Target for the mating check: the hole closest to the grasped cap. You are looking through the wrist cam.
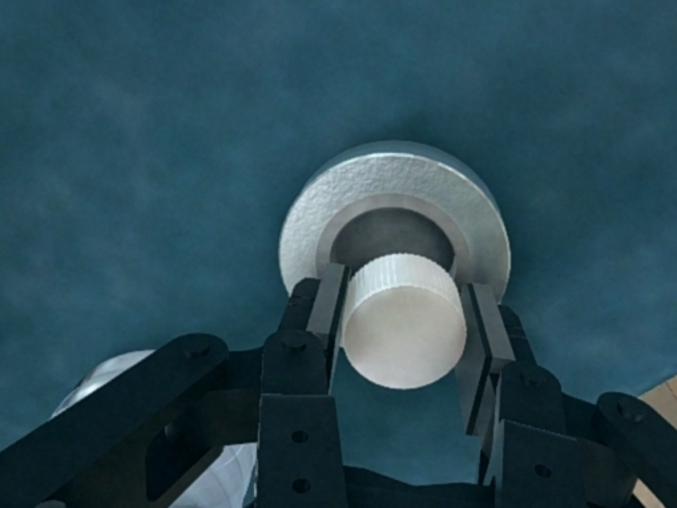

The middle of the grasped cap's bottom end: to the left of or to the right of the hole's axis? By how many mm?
Right, 3.7 mm
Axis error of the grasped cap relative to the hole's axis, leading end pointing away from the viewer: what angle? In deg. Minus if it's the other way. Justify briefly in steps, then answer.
Leading end at (400,305)
10 mm back along its center line: (403,324)
If it were straight, that would be at (399,325)
The difference has a component of 1.1 px toward the viewer
At about 3.19 px/mm, that's 1.1 / 3.19 = 0.3 mm
Its rear end leans asin(0.3 / 10) = 2° that way, so its leading end points away from the viewer
Answer: 2
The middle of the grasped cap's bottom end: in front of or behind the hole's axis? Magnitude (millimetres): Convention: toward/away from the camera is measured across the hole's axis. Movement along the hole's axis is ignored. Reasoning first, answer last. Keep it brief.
Leading end at (400,305), hole at (392,266)
Gap along the axis ≈ 6.0 mm
Pushed straight in, it lands at (401,294)
Its miss has a component of 27.3 px away from the viewer
Scale that way ≈ 3.05 px/mm
Offset = 27.3 / 3.05 = 9.0 mm
Answer: Behind, 9.0 mm
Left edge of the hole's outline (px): (329,259)
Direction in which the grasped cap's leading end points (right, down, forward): [0.00, -0.38, 0.93]
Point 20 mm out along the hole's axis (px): (387,302)
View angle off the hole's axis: 27 degrees
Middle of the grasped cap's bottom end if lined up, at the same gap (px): (390,276)
